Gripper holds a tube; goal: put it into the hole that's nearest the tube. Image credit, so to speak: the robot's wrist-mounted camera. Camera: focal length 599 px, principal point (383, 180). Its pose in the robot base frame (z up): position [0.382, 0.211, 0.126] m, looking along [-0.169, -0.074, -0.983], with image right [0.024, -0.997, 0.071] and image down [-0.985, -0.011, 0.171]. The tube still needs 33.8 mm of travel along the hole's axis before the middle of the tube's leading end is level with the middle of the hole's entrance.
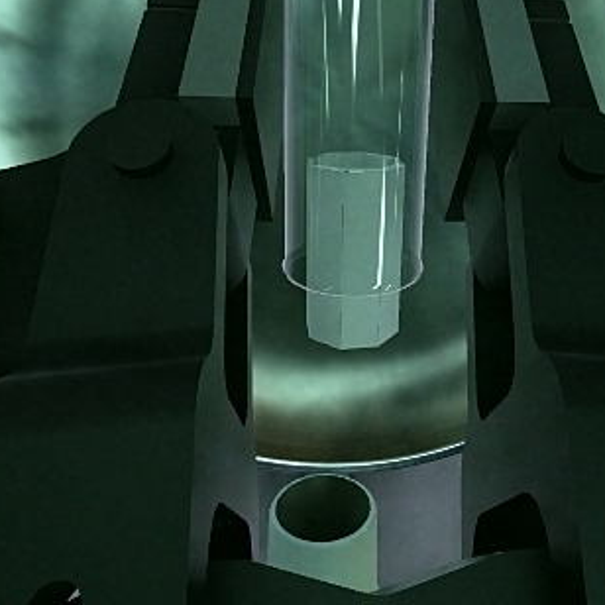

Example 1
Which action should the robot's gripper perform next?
Swing the tube's tail end 4 degrees to the far side, pivoting on its leading end. Shift the tube 4 mm left and 3 mm to the far side. Then guide it straight in.
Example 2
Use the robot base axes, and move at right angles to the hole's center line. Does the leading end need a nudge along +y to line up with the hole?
yes
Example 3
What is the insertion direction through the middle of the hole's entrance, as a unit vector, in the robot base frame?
[-1.00, 0.01, 0.00]
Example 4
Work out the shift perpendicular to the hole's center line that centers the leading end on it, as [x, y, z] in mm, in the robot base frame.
[0.0, 3.9, -3.2]
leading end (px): (351, 326)
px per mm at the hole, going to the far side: 4.2
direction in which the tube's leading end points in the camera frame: [-0.03, 0.97, 0.24]
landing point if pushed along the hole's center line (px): (346, 519)
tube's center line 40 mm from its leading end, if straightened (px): (358, 63)
